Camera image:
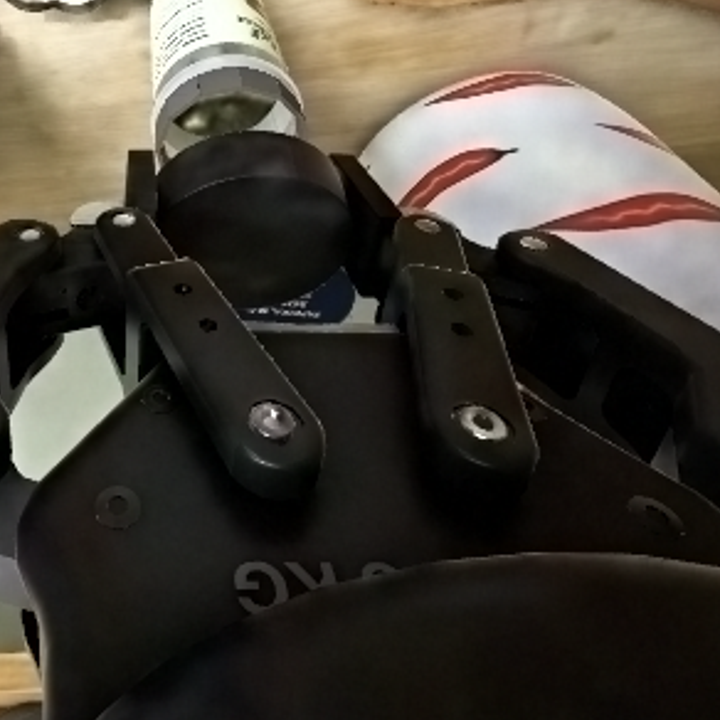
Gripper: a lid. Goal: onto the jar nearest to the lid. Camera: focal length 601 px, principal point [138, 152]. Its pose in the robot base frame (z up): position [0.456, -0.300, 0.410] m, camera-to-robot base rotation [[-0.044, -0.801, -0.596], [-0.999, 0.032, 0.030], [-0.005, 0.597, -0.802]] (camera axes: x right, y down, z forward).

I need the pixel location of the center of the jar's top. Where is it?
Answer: [232, 152]

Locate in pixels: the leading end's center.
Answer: [242, 205]

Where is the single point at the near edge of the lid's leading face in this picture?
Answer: [227, 131]

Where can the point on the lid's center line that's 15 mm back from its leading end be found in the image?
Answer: [250, 249]

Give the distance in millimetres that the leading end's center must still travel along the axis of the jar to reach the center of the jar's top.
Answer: 24 mm

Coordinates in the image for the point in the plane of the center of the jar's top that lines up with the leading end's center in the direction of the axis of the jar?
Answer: [231, 151]

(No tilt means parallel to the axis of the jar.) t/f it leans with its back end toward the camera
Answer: false

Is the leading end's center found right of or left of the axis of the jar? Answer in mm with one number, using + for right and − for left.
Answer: 0

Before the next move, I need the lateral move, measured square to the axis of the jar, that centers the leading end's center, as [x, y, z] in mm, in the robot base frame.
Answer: [-0.1, -0.3, 0.0]

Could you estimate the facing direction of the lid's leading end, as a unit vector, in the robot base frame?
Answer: [0.08, 0.00, -1.00]
